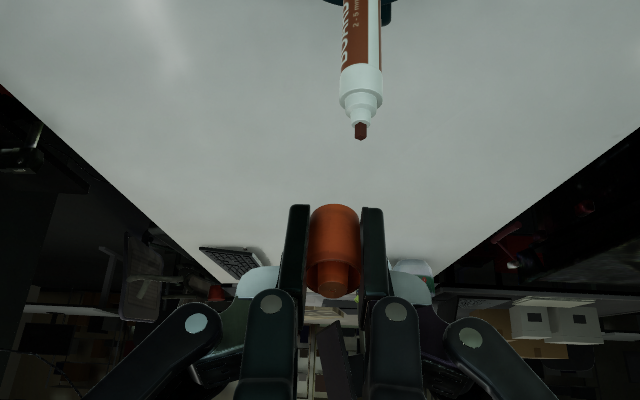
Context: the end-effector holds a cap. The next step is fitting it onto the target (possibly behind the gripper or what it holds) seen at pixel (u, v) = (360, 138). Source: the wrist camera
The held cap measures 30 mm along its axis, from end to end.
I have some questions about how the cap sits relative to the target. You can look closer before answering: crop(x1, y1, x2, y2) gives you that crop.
crop(200, 70, 450, 320)
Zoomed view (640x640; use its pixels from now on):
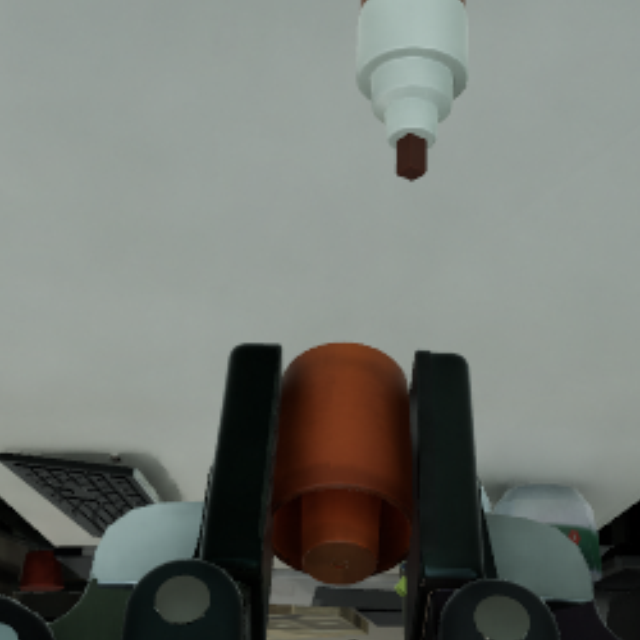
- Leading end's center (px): [344, 387]
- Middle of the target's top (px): [411, 174]
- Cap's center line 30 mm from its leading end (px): [339, 563]
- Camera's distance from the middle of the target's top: 16.4 cm
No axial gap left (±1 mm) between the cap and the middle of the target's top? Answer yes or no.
No
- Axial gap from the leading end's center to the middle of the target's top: 34.8 mm
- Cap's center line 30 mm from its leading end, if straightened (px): [337, 603]
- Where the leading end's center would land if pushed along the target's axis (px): [351, 173]
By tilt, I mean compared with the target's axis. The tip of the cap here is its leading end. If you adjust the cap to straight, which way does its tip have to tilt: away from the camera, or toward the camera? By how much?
Toward the camera, 26 degrees
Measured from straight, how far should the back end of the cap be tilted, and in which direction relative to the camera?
26°, away from the camera
